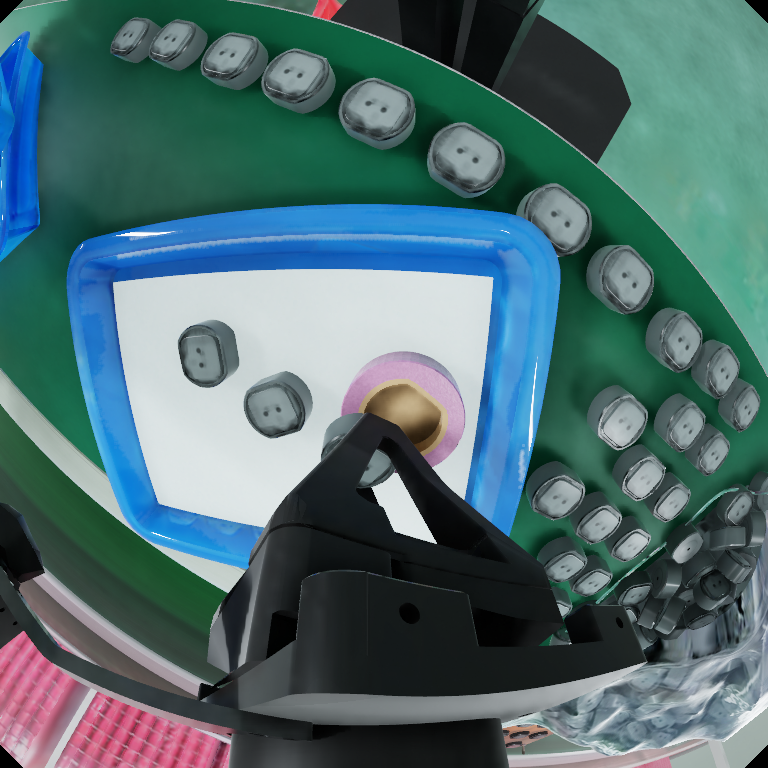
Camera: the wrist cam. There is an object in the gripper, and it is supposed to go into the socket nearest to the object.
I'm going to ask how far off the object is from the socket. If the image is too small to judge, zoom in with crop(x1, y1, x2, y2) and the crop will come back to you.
crop(210, 270, 500, 560)
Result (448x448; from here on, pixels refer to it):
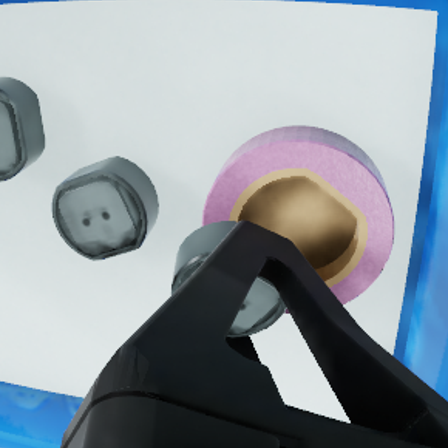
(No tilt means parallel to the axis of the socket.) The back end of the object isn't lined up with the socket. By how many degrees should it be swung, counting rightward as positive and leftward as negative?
-9°
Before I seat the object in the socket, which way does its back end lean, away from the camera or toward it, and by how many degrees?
Away from the camera, by 9 degrees.
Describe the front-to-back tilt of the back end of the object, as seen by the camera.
Leaning away from the camera
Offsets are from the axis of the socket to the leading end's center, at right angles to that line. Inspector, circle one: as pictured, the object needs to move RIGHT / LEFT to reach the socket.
Right
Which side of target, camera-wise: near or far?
Far.
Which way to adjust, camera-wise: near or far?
Near.
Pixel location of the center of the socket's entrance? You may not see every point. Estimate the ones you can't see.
(297, 234)
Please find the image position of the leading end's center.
(231, 263)
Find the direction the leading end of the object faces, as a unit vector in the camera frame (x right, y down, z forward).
[-0.03, -0.50, 0.86]
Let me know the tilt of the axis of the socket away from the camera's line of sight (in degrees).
26
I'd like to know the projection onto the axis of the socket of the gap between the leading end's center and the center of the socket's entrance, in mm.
4.1
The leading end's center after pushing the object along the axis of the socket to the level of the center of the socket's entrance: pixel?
(233, 256)
